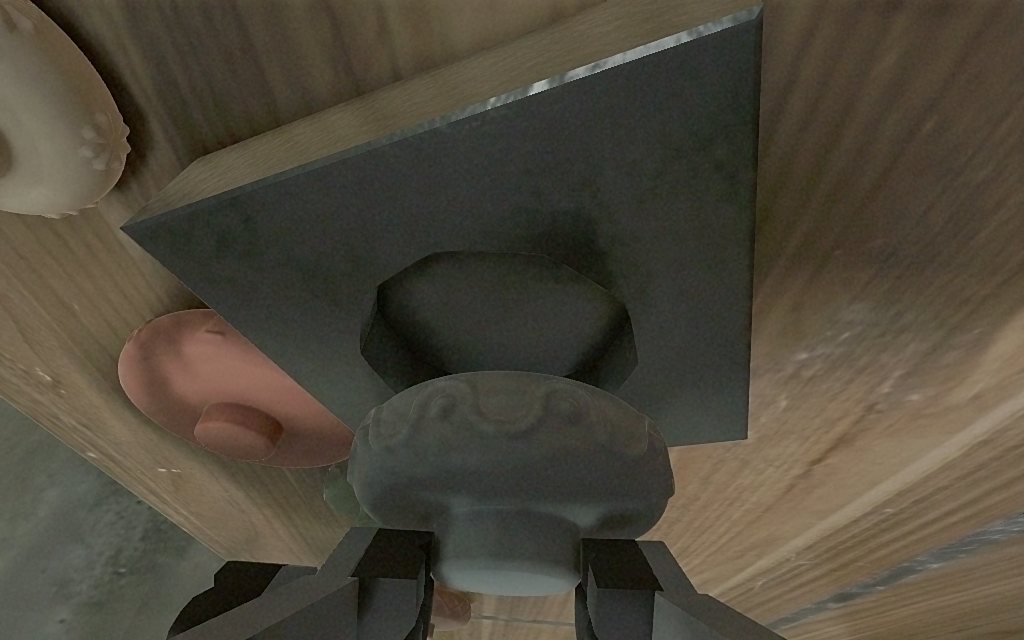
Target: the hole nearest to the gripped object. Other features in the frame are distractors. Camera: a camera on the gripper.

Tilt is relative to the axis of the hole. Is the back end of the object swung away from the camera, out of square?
Yes
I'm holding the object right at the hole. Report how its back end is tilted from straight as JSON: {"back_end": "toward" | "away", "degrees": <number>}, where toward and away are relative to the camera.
{"back_end": "away", "degrees": 4}
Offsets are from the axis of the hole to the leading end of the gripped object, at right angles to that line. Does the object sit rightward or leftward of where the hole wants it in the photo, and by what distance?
Rightward, 5 mm
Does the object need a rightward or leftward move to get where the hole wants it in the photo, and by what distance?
Leftward, 5 mm
